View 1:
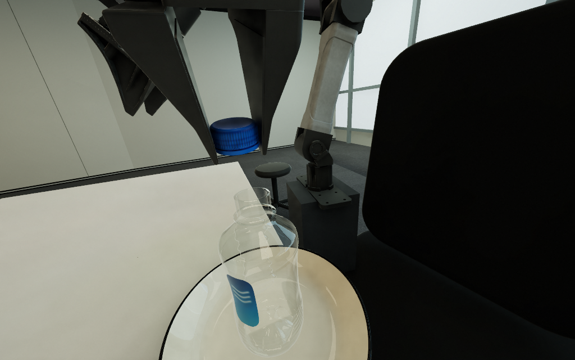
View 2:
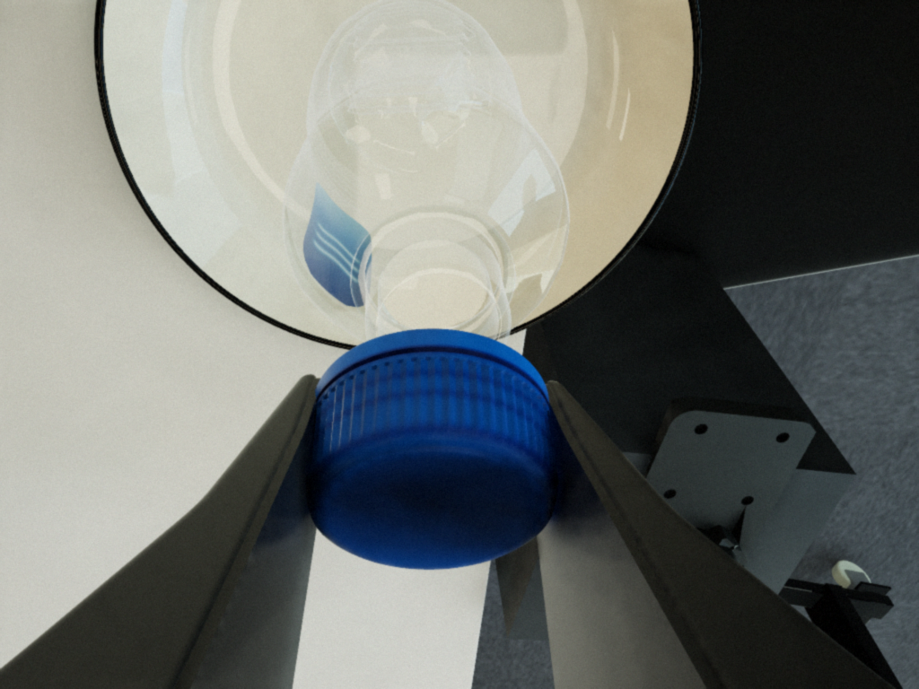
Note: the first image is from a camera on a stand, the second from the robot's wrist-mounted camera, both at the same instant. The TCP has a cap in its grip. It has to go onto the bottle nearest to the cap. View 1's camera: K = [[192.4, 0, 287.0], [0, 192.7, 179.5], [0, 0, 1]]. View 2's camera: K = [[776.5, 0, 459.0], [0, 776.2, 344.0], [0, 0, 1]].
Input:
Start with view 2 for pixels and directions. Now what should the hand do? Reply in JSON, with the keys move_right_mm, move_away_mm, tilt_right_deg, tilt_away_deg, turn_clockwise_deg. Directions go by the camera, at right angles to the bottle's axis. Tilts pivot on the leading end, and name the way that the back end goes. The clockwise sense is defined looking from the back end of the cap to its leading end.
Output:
{"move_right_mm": 2.4, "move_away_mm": 9.9, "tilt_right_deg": 4, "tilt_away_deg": -12, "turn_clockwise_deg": 0}
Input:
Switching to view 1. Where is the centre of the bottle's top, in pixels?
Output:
(251, 193)
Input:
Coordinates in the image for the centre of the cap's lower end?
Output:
(237, 145)
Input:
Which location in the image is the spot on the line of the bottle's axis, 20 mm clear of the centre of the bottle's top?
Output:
(247, 168)
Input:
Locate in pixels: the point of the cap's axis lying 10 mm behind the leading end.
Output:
(234, 132)
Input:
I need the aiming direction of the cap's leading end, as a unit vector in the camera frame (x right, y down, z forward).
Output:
[0.03, 0.84, 0.54]
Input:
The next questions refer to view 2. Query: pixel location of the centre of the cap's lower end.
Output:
(431, 408)
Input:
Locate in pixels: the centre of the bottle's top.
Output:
(438, 327)
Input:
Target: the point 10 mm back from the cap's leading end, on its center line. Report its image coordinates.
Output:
(432, 470)
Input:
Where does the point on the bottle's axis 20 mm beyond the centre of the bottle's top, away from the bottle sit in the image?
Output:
(446, 396)
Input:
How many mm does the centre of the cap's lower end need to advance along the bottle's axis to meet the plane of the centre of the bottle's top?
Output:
34.9 mm
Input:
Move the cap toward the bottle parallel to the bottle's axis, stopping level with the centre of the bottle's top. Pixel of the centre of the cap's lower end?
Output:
(420, 281)
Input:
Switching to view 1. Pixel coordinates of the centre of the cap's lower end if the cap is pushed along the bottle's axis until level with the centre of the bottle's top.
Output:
(244, 190)
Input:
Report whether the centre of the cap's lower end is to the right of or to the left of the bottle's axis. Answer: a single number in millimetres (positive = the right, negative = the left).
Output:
-4.8
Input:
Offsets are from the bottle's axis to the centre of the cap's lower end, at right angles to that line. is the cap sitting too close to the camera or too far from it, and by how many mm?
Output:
too far from the camera, 9.0 mm
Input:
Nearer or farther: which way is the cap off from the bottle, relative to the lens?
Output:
Farther
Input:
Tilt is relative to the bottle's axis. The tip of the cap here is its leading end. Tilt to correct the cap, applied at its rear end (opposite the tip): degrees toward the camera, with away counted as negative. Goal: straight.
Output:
-12.8°
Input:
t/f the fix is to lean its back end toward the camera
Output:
false
